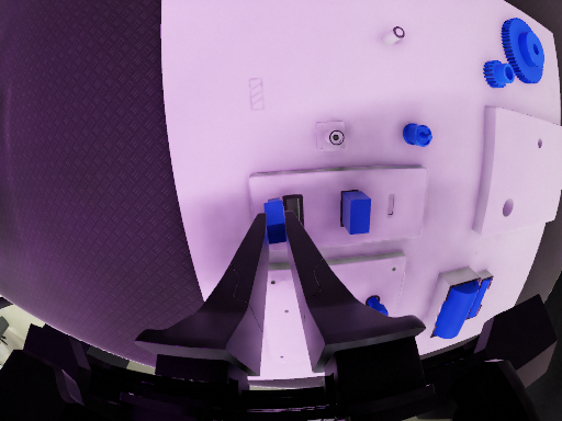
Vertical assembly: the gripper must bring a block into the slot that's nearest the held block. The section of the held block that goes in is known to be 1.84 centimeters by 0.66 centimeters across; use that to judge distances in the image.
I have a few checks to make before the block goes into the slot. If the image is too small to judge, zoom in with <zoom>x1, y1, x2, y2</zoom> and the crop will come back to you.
<zoom>220, 150, 330, 260</zoom>
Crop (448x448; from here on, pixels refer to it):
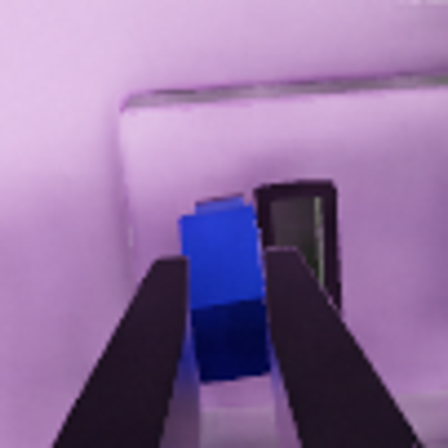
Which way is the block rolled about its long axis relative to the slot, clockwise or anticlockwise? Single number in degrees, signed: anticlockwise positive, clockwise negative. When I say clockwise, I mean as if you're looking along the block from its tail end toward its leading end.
6
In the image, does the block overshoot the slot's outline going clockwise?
No.
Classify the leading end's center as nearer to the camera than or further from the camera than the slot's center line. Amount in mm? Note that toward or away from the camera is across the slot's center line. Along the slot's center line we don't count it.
5.6 mm nearer
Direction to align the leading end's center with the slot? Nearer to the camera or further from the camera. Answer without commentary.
further
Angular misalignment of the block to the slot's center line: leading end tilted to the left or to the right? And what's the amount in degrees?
0°
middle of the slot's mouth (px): (299, 260)
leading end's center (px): (230, 259)
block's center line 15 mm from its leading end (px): (231, 303)
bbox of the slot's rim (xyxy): [270, 196, 326, 321]
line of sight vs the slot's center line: 21°
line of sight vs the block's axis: 21°
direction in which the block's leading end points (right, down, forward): [-0.02, -0.35, 0.94]
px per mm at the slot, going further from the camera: 6.2
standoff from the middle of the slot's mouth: 11.5 mm
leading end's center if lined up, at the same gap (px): (305, 289)
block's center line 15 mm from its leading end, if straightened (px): (231, 303)
